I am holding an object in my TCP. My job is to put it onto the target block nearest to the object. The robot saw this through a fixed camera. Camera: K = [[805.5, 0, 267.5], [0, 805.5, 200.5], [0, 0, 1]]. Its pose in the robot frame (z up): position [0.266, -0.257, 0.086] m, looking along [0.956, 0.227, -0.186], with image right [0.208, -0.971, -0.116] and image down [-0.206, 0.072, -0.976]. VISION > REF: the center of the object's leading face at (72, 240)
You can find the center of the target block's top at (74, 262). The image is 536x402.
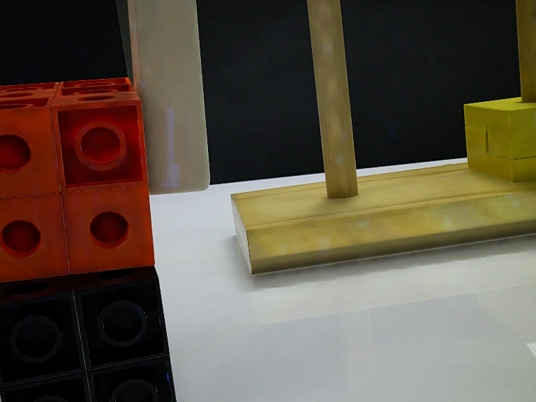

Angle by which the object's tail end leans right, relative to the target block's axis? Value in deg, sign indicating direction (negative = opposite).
2.7
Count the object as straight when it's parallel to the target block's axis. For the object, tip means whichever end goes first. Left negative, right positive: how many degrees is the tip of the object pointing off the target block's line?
-2.7°
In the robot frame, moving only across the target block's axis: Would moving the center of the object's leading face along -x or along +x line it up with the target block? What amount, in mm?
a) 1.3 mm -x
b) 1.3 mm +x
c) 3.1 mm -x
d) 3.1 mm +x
c
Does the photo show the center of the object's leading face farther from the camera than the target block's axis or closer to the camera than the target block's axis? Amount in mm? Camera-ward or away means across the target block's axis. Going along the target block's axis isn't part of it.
farther, 3.2 mm
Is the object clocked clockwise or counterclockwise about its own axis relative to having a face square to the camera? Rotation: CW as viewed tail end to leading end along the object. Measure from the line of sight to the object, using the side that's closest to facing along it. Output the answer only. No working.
clockwise
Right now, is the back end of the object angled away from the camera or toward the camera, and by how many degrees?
Toward the camera, 4.5 degrees
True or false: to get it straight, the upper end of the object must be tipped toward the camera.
False
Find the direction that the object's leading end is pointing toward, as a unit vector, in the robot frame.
[0.05, 0.08, -1.00]
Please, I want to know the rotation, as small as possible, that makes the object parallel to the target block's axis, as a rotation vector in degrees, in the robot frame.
[-5, 3, 0]
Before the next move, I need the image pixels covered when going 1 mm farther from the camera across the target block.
0.9
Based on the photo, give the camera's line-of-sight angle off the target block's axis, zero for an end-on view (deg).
77.0 degrees
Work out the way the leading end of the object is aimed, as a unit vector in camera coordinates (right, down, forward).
[0.05, 0.97, 0.25]
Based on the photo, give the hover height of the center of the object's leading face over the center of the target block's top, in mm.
5.1 mm
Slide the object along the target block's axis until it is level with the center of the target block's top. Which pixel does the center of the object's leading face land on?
(75, 259)
